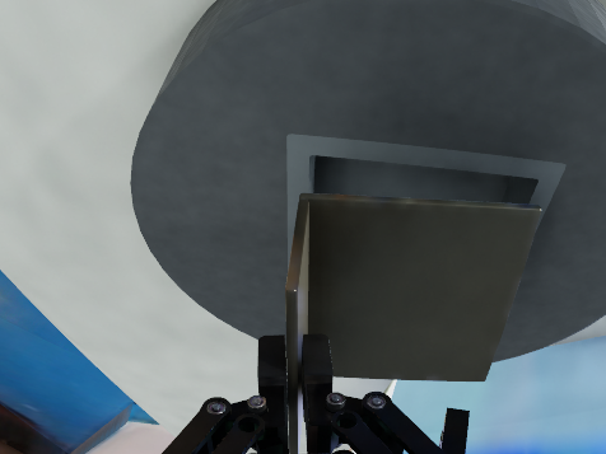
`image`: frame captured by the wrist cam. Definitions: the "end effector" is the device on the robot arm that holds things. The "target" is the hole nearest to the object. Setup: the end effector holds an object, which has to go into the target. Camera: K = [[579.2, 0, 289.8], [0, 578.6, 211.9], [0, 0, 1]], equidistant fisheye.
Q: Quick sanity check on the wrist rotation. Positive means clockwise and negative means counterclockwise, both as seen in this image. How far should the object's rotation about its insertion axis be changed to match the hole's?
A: 2°
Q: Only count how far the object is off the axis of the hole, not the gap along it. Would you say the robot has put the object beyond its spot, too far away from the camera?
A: No
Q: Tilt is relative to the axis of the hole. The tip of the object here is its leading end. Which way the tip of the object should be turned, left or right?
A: It should be turned to the right.
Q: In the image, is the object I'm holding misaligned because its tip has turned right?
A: No
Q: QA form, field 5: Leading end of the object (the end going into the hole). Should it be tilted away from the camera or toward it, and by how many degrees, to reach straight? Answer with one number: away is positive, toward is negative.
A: -12°
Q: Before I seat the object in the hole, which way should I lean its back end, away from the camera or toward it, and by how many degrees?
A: Away from the camera, by 12 degrees.
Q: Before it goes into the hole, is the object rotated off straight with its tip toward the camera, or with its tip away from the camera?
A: It's rotated with its tip away from the camera.
